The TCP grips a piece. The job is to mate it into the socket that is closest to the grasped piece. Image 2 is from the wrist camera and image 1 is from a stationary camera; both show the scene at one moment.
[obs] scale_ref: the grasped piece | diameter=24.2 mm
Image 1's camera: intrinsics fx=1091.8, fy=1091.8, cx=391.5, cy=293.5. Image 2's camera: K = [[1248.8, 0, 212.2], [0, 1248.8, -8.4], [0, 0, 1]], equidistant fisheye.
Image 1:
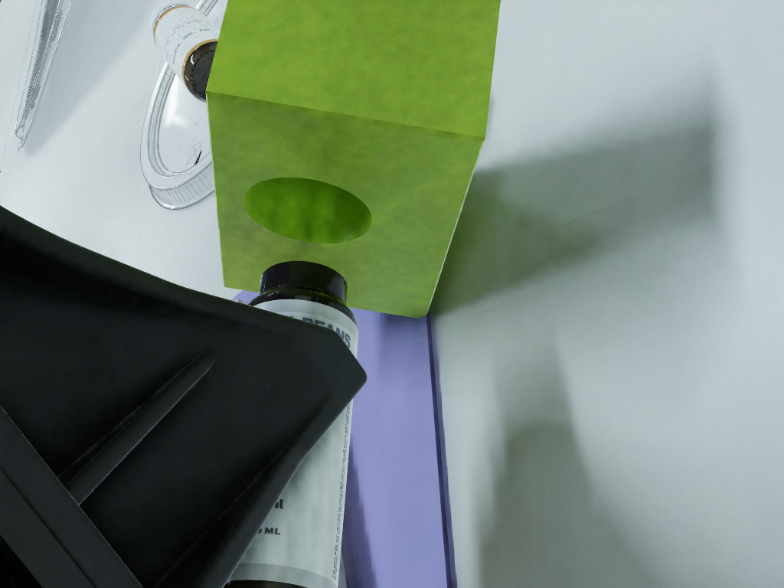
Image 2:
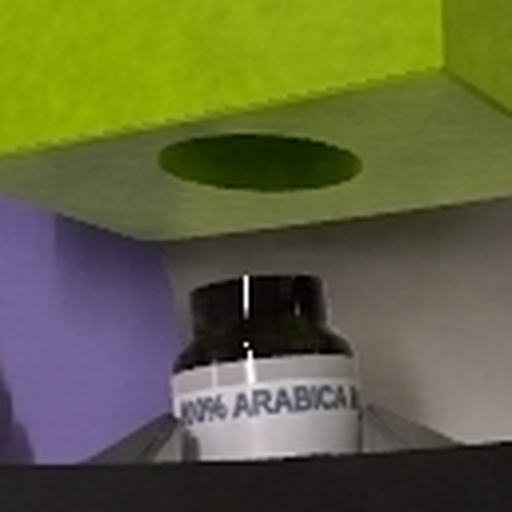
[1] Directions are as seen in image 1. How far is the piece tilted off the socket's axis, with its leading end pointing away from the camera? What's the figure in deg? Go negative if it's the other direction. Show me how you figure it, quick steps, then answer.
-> If it were straight, the piece would be seen about 65° from end-on
It's seen about 58° from end-on
Its back end leans 65 - 58 = 7° closer to the camera, so its leading end points farther from the camera
Answer: 7
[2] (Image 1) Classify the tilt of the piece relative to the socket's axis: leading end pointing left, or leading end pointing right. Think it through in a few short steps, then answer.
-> Leading end at [304, 285]
50 mm back along its center line: [277, 514]
If it were straight, that would be at [260, 521]
The difference has a component of 15.1 px right
At about 5.38 px/mm, that's 15.1 / 5.38 = 2.8 mm
Its back end leans asin(2.8 / 50) = 3° that way, so its leading end points left
Answer: Left
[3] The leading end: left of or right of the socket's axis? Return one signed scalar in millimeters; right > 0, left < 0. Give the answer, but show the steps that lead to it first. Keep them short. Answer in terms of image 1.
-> Leading end at [304, 285], socket at [307, 212]
Gap along the axis ≈ 16.6 mm
Pushed straight in, it lands at [316, 215]
Its miss has a component of 9.5 px right
Scale that way ≈ 4.68 px/mm
Offset = 9.5 / 4.68 = 2.0 mm
Answer: 2.0
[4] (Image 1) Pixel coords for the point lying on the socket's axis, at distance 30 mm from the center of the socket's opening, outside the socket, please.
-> [283, 340]
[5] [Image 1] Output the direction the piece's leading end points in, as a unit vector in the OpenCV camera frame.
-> [0.05, -0.85, 0.53]
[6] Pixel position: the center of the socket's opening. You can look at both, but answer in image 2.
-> [259, 165]
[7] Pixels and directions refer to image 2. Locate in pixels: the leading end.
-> [256, 290]
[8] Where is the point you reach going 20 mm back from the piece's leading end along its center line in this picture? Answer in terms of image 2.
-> [270, 439]
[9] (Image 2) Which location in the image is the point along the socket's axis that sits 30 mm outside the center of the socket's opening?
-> [249, 388]
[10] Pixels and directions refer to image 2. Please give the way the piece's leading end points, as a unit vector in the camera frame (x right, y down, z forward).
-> [-0.08, -0.90, 0.42]
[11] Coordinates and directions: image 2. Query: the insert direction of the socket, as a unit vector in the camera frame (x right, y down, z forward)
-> [0.05, -0.91, 0.40]
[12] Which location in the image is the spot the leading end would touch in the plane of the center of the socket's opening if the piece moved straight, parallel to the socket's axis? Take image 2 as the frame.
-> [261, 169]
